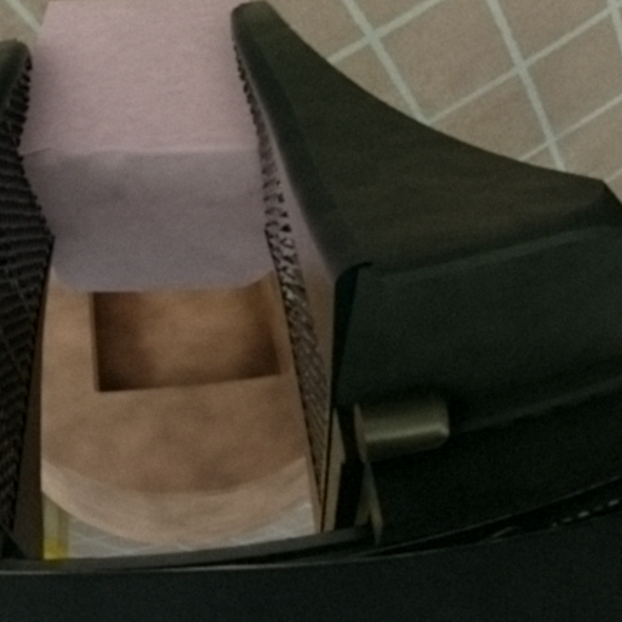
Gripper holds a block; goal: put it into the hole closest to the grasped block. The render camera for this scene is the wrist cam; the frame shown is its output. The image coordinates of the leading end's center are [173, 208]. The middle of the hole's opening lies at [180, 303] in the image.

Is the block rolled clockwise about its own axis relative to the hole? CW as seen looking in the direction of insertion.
yes
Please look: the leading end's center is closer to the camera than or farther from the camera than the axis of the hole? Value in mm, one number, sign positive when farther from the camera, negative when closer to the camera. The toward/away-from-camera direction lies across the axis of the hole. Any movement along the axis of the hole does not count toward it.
0.1
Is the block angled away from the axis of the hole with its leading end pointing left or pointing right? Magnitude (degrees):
right, 6 deg
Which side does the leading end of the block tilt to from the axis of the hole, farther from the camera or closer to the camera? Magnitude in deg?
closer, 1 deg
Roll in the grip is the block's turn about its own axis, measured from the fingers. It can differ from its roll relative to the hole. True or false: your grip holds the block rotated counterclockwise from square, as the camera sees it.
False
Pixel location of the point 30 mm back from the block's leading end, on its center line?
[142, 72]
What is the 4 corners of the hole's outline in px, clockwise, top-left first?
[85, 238], [259, 221], [291, 373], [86, 393]
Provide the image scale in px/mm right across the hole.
5.1
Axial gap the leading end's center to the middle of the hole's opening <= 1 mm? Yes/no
no
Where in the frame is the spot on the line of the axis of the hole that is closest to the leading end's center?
[174, 208]
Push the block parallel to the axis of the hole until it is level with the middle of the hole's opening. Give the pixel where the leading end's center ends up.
[179, 303]
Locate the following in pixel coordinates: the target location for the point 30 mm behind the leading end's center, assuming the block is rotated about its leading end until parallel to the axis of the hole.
[163, 72]
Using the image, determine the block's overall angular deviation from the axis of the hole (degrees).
6 deg
